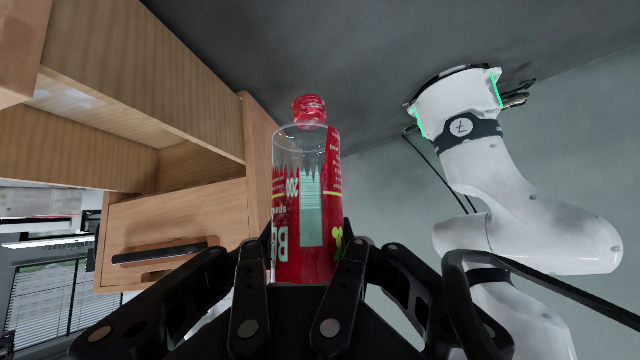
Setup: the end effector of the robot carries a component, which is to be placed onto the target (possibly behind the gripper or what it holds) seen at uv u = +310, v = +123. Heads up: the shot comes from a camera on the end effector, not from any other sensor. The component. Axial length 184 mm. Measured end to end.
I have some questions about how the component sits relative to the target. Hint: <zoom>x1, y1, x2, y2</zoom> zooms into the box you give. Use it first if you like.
<zoom>240, 100, 400, 260</zoom>
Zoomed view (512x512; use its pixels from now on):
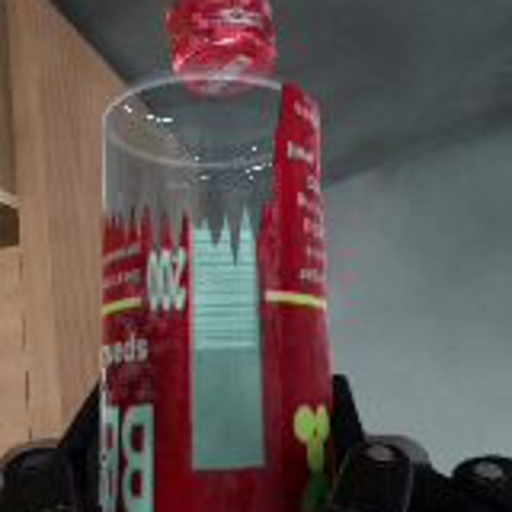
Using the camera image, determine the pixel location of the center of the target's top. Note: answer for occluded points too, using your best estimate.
(226, 75)
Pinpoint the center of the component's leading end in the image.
(211, 111)
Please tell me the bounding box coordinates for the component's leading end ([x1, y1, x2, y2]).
[111, 59, 309, 150]
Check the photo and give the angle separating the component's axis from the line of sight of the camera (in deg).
63.5 degrees
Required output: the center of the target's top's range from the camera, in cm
16.9 cm
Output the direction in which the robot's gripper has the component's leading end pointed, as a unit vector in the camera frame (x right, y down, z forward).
[-0.03, -0.97, 0.23]
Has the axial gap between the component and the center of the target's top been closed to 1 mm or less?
No
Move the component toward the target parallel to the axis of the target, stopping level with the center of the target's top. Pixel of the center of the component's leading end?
(205, 73)
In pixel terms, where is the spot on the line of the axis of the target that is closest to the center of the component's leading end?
(232, 113)
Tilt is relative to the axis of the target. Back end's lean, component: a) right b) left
b
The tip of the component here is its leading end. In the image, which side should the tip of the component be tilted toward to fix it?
Left
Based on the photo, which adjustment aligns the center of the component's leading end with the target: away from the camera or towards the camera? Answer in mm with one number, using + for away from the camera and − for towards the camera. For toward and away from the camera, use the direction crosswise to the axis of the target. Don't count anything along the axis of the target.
2.5
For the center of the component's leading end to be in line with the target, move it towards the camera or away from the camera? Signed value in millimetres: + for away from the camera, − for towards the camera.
2.5
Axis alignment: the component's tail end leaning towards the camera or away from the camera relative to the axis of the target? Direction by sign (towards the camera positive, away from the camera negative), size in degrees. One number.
0.3
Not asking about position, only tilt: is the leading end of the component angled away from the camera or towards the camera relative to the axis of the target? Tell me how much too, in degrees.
Away, 0.3 degrees
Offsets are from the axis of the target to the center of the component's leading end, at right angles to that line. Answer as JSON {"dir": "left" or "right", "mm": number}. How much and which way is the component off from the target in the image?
{"dir": "left", "mm": 5.2}
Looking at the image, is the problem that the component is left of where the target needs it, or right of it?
It's left of it.
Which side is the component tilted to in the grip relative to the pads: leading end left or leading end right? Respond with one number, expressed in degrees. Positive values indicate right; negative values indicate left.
-0.7
